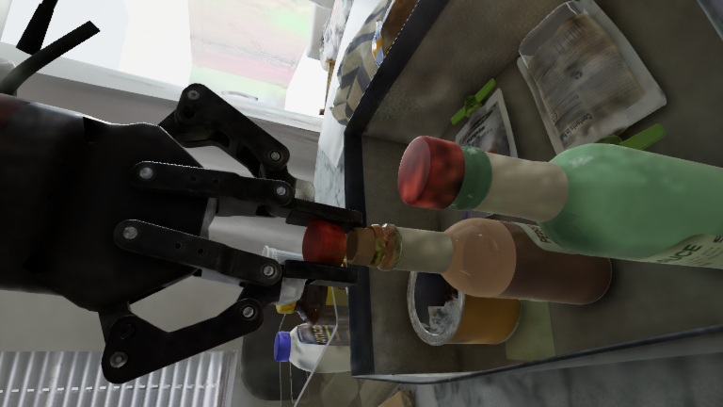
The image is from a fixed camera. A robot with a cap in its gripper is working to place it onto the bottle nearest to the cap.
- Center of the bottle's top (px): (351, 245)
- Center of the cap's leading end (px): (334, 248)
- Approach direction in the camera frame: [0.92, 0.14, 0.36]
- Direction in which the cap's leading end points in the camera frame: [0.81, 0.23, 0.54]
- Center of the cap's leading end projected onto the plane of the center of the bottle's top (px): (351, 250)
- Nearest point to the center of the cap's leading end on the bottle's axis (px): (334, 243)
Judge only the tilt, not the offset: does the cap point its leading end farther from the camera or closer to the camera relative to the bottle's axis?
Farther
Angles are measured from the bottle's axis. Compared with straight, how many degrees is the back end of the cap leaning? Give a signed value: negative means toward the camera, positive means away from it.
-13°
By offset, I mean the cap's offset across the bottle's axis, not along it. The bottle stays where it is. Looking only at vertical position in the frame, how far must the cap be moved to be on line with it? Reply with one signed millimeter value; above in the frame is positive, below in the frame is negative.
+2.6 mm
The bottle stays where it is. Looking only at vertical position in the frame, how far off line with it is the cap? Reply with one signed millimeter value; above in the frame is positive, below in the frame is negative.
-2.6 mm
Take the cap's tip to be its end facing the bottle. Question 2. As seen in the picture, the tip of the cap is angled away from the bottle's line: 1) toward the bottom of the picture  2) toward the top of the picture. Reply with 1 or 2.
1
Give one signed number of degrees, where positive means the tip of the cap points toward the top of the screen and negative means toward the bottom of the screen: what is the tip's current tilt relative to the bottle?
-5
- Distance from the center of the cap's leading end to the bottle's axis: 2.6 mm
